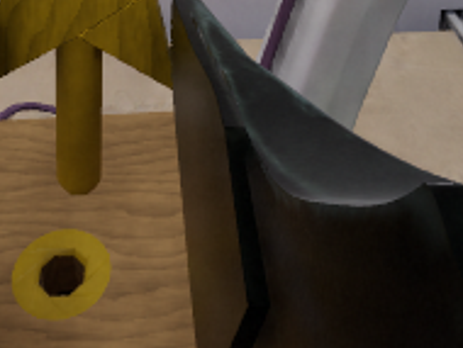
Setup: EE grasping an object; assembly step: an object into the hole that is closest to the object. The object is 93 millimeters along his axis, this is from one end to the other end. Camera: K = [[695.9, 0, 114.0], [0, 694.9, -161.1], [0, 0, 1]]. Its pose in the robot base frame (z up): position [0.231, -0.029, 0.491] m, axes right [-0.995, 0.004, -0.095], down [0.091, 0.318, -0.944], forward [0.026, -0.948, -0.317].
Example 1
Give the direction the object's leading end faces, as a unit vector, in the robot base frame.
[0.11, 0.06, -0.99]
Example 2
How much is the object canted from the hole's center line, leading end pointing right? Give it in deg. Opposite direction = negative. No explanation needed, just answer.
-7
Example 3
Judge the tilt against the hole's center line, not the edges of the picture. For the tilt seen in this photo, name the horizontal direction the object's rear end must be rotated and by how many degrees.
Left, 7°
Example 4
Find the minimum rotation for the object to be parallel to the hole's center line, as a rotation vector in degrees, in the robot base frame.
[-4, 6, 0]
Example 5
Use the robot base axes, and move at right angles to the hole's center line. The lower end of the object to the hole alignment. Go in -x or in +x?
+x
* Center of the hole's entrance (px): (61, 271)
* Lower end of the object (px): (79, 183)
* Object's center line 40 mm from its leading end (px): (79, 27)
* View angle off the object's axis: 49 deg
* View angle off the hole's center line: 41 deg
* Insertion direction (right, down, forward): [0.10, 0.94, 0.32]
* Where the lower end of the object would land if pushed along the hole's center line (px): (91, 268)
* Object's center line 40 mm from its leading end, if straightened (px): (58, 34)
